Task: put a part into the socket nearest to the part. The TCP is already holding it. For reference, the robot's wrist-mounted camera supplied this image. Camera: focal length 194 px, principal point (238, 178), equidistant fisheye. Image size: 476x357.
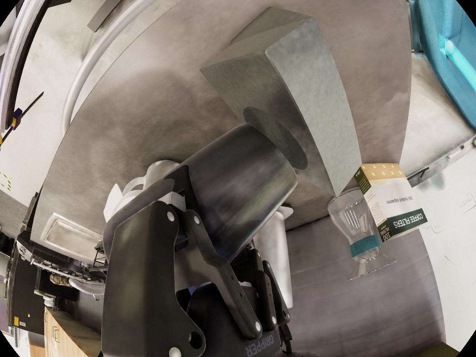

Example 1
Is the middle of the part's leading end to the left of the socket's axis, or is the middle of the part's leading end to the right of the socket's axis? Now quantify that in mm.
5.5 mm right

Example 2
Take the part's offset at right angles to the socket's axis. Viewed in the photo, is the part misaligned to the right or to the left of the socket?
Right

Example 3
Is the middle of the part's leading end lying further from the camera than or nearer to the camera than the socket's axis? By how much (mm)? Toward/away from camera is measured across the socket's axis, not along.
Unclear from this view: probably between 31.0 mm nearer and 19.0 mm nearer. I'd look again from closer, or from another side.

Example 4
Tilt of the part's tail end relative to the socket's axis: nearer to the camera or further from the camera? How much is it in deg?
1 degree further

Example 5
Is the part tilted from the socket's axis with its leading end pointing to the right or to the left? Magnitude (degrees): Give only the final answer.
4 degrees right

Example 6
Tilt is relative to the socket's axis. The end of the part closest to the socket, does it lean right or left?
It leans right.
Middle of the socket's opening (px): (274, 139)
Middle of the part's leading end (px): (269, 154)
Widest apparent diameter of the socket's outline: 86 px
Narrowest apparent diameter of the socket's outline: 27 px
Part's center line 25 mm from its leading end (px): (243, 177)
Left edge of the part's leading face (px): (242, 125)
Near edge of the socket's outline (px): (284, 127)
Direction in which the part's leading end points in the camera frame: [0.74, -0.67, 0.02]
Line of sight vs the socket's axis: 72 degrees
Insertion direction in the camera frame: [0.69, -0.72, 0.04]
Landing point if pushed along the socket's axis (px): (285, 137)
